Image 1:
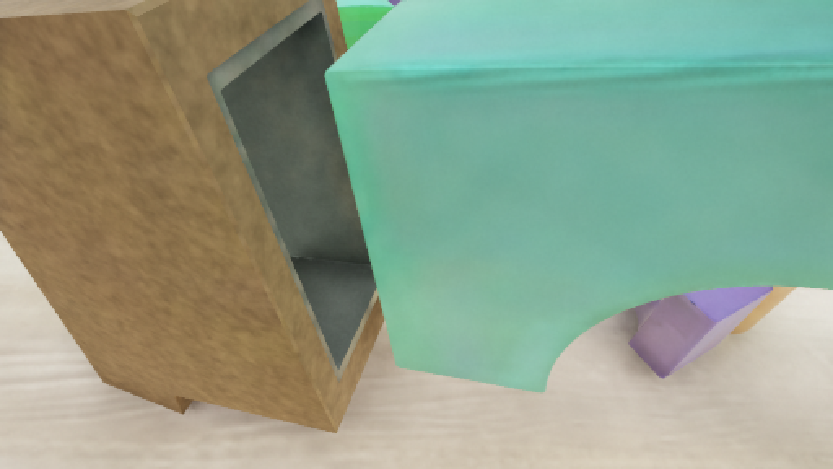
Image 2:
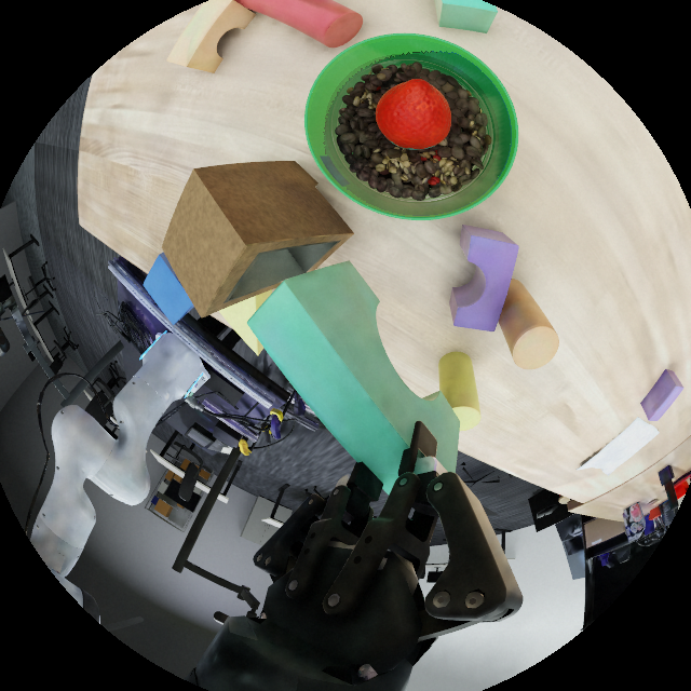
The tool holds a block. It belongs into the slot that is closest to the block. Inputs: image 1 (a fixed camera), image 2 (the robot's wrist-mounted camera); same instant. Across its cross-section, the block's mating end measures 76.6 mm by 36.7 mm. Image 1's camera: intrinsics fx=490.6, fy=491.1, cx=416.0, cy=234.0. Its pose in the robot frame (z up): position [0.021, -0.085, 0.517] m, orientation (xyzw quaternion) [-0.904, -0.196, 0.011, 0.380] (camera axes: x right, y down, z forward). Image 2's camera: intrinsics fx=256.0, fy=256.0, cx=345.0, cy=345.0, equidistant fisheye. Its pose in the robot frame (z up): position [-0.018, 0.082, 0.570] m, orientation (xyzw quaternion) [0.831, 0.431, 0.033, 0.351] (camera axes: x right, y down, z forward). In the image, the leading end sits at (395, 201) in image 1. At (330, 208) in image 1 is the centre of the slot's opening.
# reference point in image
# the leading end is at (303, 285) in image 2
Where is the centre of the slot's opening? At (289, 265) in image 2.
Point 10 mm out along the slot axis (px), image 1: (369, 211)

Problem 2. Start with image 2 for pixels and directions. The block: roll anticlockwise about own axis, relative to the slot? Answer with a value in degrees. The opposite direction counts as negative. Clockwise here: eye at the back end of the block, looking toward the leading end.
-2

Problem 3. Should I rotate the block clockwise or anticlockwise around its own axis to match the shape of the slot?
Anticlockwise

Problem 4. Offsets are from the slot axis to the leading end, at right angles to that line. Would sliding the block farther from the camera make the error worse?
No
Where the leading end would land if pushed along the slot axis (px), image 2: (288, 264)
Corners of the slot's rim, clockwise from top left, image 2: (261, 253), (338, 241), (305, 273), (228, 300)
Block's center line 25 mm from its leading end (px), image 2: (328, 318)
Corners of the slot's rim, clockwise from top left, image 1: (220, 90), (321, 9), (386, 267), (338, 371)
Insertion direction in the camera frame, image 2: [-0.59, -0.80, -0.09]
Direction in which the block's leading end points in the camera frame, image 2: [-0.60, -0.80, -0.10]
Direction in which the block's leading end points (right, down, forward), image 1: [-0.95, -0.10, 0.29]

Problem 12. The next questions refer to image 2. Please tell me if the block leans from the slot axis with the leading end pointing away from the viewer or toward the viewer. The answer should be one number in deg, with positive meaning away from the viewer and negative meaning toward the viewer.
-1
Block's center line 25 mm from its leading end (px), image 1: (506, 210)
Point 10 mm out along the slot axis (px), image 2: (298, 278)
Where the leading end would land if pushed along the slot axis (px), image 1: (330, 196)

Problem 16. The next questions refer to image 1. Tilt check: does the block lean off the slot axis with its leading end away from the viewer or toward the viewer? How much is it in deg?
0°
